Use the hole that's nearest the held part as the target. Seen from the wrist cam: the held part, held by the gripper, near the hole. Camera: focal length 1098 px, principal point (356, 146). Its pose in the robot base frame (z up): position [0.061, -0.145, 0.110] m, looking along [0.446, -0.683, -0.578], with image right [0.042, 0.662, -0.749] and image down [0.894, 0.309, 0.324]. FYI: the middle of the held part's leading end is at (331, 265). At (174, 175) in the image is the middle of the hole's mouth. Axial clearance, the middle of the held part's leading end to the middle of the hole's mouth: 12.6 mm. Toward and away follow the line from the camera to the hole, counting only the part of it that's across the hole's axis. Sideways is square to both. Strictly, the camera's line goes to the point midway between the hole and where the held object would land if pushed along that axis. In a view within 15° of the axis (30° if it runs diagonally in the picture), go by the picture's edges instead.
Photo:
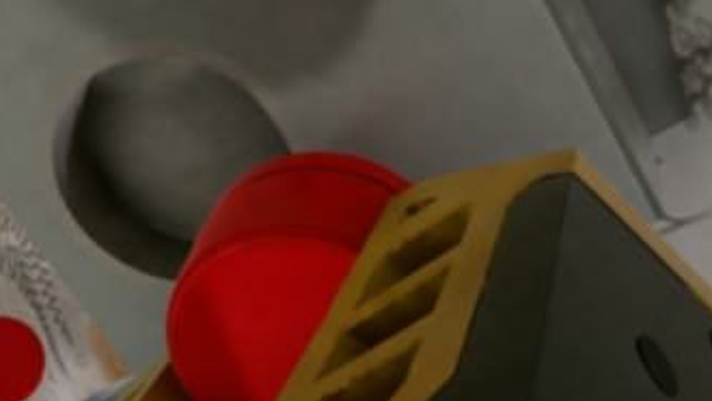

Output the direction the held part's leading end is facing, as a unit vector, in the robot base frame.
[0.00, -0.64, -0.77]
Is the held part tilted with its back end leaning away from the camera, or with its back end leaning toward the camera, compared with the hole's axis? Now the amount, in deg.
Away, 0.3 deg
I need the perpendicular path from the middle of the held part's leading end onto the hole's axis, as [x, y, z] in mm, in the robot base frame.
[-4.2, -16.7, 14.1]
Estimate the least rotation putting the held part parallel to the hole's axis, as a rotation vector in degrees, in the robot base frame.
[0, 0, 0]
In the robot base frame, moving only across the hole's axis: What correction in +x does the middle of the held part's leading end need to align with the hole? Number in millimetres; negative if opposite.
-4.2
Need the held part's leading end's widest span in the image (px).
259 px
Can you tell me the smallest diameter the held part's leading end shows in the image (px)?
214 px
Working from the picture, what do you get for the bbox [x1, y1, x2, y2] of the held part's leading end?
[206, 149, 460, 369]
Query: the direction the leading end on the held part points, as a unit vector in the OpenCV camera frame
[0.15, -0.45, 0.88]
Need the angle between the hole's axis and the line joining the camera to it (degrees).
33.4 deg
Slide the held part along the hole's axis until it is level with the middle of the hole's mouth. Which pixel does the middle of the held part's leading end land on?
(347, 210)
